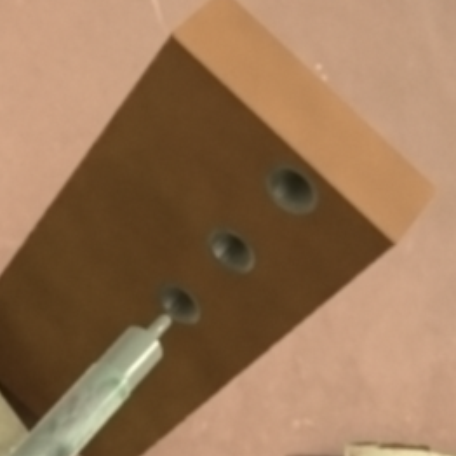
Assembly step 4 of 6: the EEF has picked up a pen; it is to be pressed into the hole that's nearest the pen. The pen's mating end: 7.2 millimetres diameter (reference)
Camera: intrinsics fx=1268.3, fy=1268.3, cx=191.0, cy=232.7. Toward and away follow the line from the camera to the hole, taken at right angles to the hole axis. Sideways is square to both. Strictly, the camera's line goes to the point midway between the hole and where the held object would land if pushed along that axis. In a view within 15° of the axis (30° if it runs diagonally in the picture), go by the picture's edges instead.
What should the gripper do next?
It's lined up and straight, so push it straight in.
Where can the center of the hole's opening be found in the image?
[230, 250]
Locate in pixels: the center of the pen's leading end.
[167, 317]
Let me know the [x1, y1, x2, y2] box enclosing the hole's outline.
[211, 232, 249, 268]
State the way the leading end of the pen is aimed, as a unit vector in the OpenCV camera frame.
[0.55, -0.57, 0.61]
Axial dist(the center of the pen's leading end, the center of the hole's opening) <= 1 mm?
No
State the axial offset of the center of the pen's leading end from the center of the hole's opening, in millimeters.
20 mm
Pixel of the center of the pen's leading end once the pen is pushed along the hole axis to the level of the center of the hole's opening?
[228, 250]
